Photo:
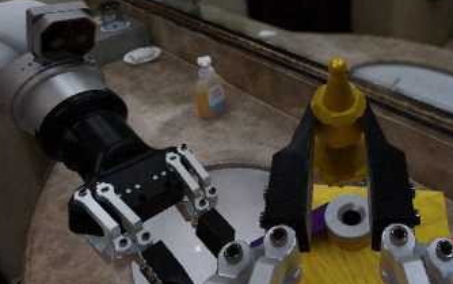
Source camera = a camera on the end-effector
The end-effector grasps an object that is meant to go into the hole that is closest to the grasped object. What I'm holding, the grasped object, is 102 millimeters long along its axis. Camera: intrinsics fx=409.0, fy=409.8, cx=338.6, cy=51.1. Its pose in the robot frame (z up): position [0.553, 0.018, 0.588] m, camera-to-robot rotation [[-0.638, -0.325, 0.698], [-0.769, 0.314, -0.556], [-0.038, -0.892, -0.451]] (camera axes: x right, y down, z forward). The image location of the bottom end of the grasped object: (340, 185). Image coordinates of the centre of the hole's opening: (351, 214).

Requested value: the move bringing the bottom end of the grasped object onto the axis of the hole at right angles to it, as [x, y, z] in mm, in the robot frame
[-8.2, -0.1, 0.0]

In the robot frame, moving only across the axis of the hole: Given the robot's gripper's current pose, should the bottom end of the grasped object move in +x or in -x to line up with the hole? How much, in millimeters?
8.2 mm -x

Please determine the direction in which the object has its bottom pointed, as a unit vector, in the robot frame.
[0.28, -0.20, -0.94]

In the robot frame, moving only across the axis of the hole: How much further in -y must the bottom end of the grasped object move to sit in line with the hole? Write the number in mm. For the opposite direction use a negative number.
0.1

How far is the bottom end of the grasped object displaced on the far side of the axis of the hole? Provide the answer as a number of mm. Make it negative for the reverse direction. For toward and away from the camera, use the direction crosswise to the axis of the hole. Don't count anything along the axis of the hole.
6.4

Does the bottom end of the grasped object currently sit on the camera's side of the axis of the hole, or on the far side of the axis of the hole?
far side

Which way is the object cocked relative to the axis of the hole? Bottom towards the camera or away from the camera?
away
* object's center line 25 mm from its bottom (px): (340, 163)
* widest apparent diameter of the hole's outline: 26 px
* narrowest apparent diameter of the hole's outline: 21 px
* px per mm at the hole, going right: 1.8
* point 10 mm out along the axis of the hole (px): (350, 201)
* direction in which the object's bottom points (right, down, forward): [0.01, 0.68, 0.73]
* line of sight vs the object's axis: 25 deg
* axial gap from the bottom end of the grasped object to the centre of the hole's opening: 15.5 mm
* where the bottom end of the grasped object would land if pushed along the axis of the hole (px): (341, 205)
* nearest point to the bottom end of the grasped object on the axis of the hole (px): (350, 193)
